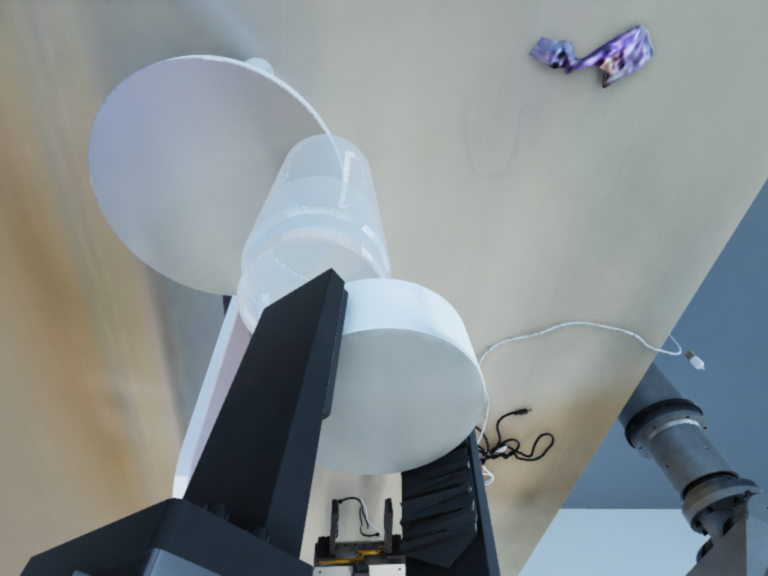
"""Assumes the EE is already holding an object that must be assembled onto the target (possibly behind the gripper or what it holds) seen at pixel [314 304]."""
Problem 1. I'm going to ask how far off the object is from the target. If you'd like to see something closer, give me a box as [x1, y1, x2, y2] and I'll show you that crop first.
[190, 130, 590, 530]
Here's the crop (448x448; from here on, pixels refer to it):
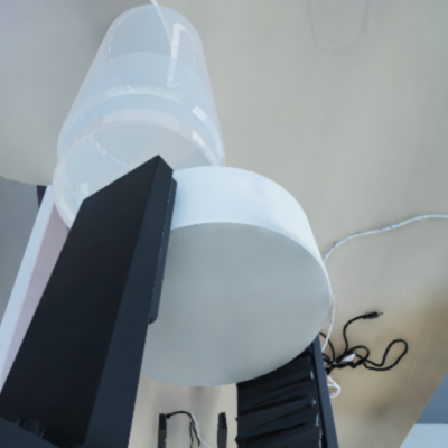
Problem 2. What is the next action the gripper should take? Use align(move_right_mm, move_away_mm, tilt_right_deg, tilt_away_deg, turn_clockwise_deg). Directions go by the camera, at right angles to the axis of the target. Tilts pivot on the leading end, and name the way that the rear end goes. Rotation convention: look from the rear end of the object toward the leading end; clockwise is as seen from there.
align(-24.7, -0.2, 0, 1, 0)
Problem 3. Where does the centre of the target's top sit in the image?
(139, 195)
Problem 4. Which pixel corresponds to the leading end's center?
(208, 253)
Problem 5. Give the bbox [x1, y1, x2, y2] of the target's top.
[52, 120, 222, 258]
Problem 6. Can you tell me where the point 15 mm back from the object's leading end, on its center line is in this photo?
(211, 286)
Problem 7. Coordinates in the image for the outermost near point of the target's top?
(136, 119)
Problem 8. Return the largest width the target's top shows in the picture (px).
170
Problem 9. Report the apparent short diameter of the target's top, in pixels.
137
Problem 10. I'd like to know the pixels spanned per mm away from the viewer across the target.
2.1
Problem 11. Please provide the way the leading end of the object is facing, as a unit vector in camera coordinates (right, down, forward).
[-0.08, -0.54, 0.84]
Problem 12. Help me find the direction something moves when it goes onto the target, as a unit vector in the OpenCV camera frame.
[-0.07, -0.55, 0.83]
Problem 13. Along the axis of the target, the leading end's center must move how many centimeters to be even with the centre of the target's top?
3.3 cm
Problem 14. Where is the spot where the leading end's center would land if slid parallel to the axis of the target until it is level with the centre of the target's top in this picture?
(203, 196)
